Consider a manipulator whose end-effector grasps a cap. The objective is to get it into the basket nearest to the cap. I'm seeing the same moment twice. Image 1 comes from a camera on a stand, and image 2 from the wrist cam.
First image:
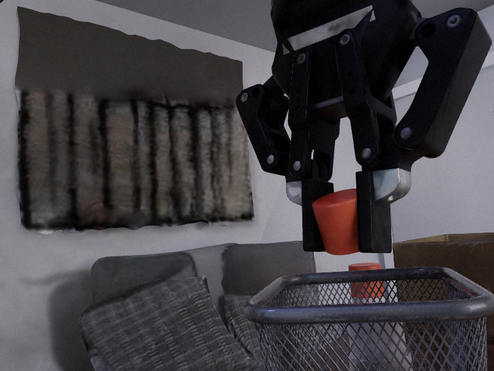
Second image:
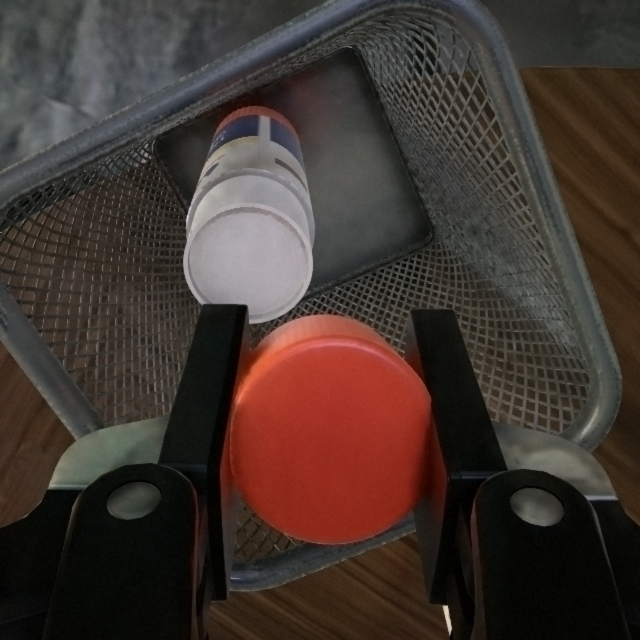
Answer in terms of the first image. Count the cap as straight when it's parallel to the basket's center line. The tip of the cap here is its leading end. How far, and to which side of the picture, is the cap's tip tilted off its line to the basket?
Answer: 9° to the right
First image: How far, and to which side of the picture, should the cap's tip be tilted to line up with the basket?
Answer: 9° to the left
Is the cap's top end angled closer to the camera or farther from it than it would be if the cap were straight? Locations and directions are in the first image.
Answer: It's angled closer to the camera.
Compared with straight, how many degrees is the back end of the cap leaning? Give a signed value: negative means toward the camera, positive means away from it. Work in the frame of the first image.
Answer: -17°
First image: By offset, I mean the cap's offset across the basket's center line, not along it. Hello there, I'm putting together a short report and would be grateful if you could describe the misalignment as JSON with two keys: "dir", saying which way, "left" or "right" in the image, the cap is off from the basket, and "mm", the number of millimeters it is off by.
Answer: {"dir": "left", "mm": 0.7}
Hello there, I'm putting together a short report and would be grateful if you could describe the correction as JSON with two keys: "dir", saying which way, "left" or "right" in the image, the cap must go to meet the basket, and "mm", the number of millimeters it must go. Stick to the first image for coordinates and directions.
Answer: {"dir": "right", "mm": 0.7}
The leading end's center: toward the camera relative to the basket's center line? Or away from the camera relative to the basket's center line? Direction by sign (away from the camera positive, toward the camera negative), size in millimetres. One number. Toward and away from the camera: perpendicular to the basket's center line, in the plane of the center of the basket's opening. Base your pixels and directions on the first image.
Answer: 0.4
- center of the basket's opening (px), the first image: (357, 284)
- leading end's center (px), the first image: (351, 243)
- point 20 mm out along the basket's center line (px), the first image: (352, 244)
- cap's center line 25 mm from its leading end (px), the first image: (337, 197)
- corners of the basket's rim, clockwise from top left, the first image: (244, 306), (285, 276), (438, 268), (490, 300)
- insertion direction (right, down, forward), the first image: [0.08, 0.99, -0.12]
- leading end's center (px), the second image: (323, 399)
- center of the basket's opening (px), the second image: (314, 340)
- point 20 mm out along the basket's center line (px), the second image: (318, 398)
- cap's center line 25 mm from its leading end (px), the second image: (333, 442)
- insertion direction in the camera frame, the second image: [-0.04, -0.43, 0.90]
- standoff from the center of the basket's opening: 20.2 mm
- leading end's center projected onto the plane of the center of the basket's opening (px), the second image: (318, 340)
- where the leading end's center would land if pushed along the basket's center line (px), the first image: (356, 284)
